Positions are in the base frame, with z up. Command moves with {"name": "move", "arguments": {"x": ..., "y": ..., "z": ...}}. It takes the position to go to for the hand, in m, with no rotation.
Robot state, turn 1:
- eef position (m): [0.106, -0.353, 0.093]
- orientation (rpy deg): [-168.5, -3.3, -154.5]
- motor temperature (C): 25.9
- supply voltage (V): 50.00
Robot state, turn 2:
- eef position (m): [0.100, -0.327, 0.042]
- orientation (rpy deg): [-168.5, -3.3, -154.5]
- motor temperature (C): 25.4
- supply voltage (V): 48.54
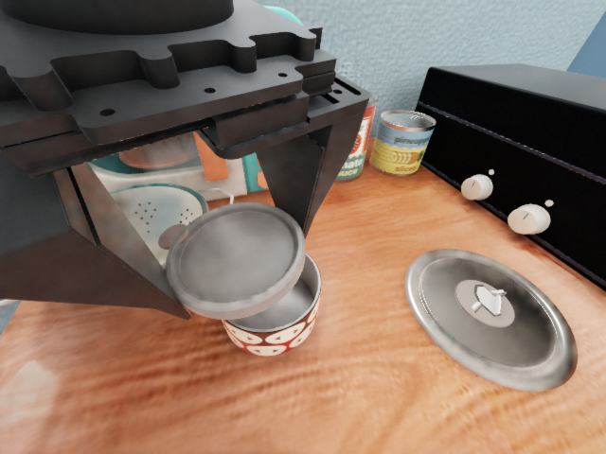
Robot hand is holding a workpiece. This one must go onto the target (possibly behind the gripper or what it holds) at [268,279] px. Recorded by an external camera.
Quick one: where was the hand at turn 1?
[0.106, -0.353, 0.093]
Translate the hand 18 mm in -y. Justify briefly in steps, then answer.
Now at [0.100, -0.327, 0.042]
Move by [0.000, -0.018, 0.000]
x: 0.100 + 0.000 = 0.100
y: -0.327 - 0.018 = -0.345
z: 0.042 + 0.000 = 0.042
Answer: {"name": "move", "arguments": {"x": 0.100, "y": -0.345, "z": 0.042}}
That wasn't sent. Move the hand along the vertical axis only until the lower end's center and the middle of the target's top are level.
{"name": "move", "arguments": {"x": 0.100, "y": -0.327, "z": 0.020}}
